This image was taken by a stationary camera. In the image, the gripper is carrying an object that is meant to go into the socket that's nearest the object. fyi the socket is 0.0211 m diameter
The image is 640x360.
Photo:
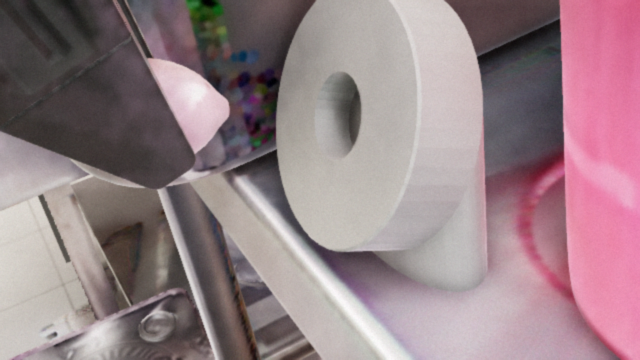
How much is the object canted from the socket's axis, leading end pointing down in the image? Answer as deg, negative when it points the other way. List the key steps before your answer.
Leading end at [228, 108]
10 mm back along its center line: [184, 111]
If it were straight, that would be at [185, 105]
The difference has a component of 6.1 px down in the image
At about 4.68 px/mm, that's 6.1 / 4.68 = 1.3 mm
Its rear end leans asin(1.3 / 10) = 7° that way, so its leading end points up in the image
Final answer: -7
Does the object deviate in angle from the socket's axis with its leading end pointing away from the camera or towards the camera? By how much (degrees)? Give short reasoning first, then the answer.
If it were straight, the object would be seen about 66° from end-on
It's seen about 69° from end-on
Its rear end leans 69 - 66 = 3° away from the camera, so its leading end points towards the camera
Final answer: towards, 3°
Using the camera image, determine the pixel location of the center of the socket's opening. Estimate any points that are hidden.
[336, 116]
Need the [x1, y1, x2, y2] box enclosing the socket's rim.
[314, 71, 361, 160]
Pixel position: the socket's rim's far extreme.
[314, 114]
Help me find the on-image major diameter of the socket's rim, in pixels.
89 px
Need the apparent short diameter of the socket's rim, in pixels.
46 px
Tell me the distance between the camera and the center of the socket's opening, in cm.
19.5 cm
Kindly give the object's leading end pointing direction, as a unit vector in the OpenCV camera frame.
[0.89, -0.10, 0.45]
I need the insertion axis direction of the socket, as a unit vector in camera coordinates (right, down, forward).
[0.86, 0.02, 0.51]
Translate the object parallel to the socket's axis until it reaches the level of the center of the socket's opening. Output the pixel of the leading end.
[336, 116]
